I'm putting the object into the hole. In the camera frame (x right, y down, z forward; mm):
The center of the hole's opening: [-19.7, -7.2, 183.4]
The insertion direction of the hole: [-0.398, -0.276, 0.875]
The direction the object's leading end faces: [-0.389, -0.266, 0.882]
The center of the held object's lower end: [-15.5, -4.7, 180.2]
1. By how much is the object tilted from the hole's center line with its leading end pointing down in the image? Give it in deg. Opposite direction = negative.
1
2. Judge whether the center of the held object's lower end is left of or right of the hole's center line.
right
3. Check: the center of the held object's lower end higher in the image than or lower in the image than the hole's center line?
lower
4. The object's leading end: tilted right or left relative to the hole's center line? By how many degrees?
right, 1 degree
